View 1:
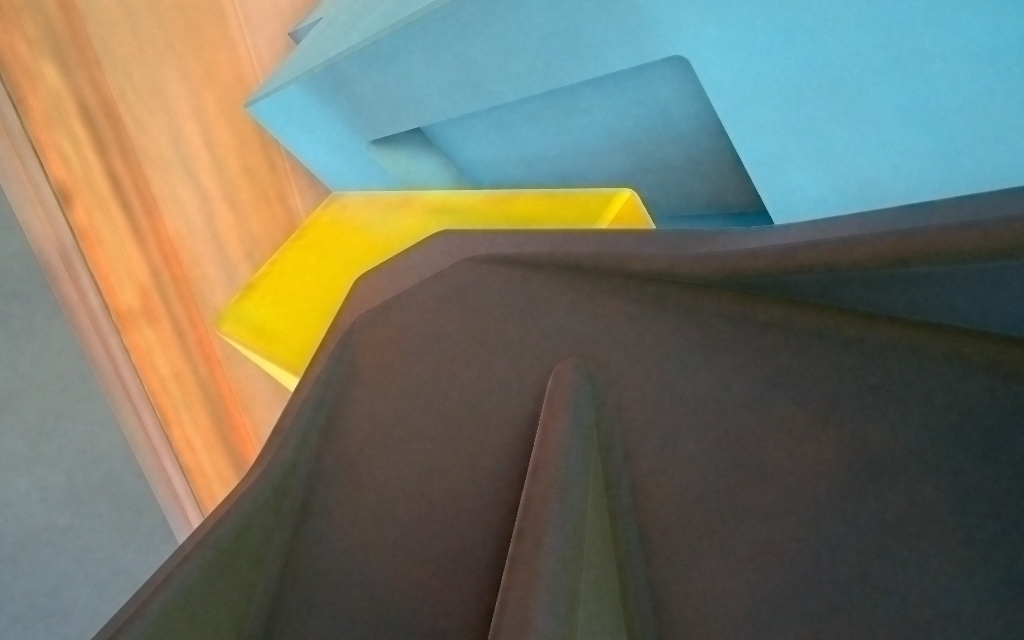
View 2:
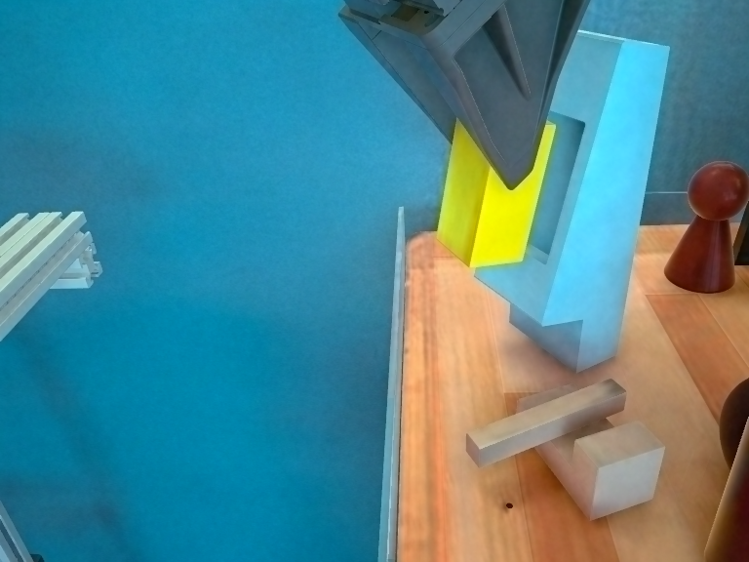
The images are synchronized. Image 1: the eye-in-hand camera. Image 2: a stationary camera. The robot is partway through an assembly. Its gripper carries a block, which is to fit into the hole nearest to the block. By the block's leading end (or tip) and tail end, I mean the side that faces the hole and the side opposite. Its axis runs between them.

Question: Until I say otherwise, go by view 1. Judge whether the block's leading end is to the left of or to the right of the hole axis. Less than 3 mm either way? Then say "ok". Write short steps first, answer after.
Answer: Leading end at (504,266), hole at (543,197)
Gap along the axis ≈ 12.4 mm
Pushed straight in, it lands at (548,198)
Its miss has a component of 4.1 px right
Scale that way ≈ 7.15 px/mm
Offset = 4.1 / 7.15 = 0.6 mm
Answer: ok

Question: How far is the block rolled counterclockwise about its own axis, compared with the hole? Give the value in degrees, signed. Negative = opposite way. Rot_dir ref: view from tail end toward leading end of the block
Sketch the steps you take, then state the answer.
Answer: Across its leading end, its midline runs from (440,185) to (556,333)
Matched to the hole, that would run from (437,185) to (559,334)
So it's rolled about 2° clockwise
Answer: -2

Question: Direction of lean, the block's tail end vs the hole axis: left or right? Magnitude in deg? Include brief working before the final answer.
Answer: Leading end at (504,266)
10 mm back along its center line: (460,324)
If it were straight, that would be at (465,327)
The difference has a component of 6.2 px left
At about 7.82 px/mm, that's 6.2 / 7.82 = 0.8 mm
Its tail end leans asin(0.8 / 10) = 5° that way, so its leading end points right
Answer: Left, 5°

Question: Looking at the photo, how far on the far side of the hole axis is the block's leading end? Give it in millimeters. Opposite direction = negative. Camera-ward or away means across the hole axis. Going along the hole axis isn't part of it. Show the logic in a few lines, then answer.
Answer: View 1: leading end at (504,266), hole at (543,197)
View 2: leading end at (518,184), hole at (539,185)
Let g be the gap along the axis, d the offset away from view 1's camera, and s the offset to the right in view 1
s ≈ 0.6 mm
In view 1 it looks 10.4 mm out along the axis: 0.86 g + 0.5 d = 10.4
In view 2 it looks -0.7 mm across the axis (down is positive): 0.97 d - 0.23 s = -0.7
Solving: g = 12.4 mm, d = -0.6 mm
Answer: -0.6
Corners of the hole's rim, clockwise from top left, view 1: (360,143), (684,51), (800,273), (478,265)
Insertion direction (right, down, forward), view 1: [0.49, -0.80, 0.33]
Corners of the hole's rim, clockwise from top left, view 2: (533,104), (586,122), (546,265), (501,238)
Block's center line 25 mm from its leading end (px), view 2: (469,187)
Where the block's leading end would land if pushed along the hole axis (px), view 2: (540,184)
